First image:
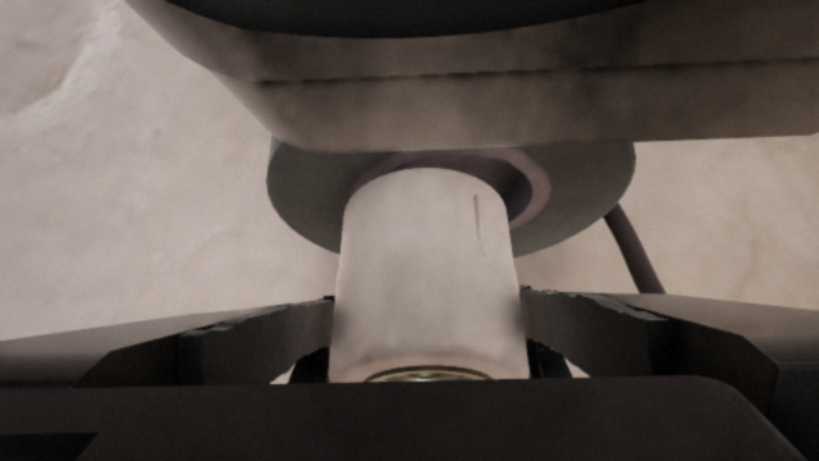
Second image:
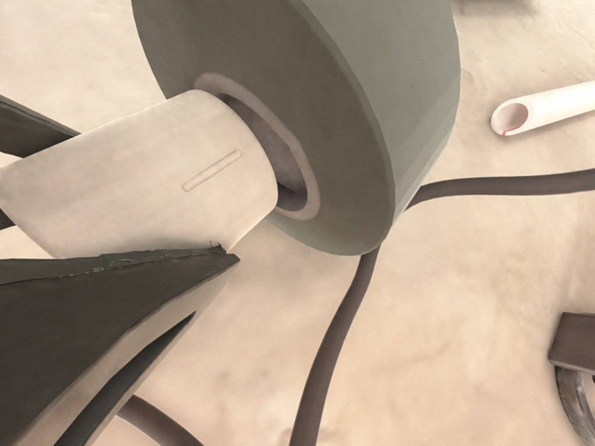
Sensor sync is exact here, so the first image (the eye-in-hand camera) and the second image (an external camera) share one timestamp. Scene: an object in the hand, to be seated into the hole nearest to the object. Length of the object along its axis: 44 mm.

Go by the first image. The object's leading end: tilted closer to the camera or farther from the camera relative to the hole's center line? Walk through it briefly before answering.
If it were straight, the object would be seen about 62° from end-on
It's seen about 55° from end-on
Its tail end leans 62 - 55 = 7° closer to the camera, so its leading end points farther from the camera
Final answer: farther

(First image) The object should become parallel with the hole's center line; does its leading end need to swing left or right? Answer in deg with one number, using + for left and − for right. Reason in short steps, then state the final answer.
Leading end at (424, 218)
30 mm back along its center line: (427, 327)
If it were straight, that would be at (429, 333)
The difference has a component of 2.0 px left
At about 4.39 px/mm, that's 2.0 / 4.39 = 0.5 mm
Its tail end leans asin(0.5 / 30) = 1° that way, so its leading end points right
Final answer: 1

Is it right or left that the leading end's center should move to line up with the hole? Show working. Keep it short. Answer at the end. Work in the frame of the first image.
Leading end at (424, 218), hole at (447, 203)
Gap along the axis ≈ 4.2 mm
Pushed straight in, it lands at (424, 204)
Its miss has a component of 23.8 px left
Scale that way ≈ 3.83 px/mm
Offset = 23.8 / 3.83 = 6.2 mm
Final answer: right
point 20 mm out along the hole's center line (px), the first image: (452, 274)
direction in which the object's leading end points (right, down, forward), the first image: [0.00, -0.83, 0.55]
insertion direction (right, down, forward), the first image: [-0.03, -0.89, 0.45]
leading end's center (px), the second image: (231, 159)
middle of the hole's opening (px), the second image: (254, 163)
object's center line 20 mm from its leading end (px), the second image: (177, 195)
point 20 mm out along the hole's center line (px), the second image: (207, 204)
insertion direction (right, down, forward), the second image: [0.63, -0.70, 0.34]
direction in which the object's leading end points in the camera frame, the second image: [0.62, -0.64, 0.45]
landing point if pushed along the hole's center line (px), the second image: (241, 152)
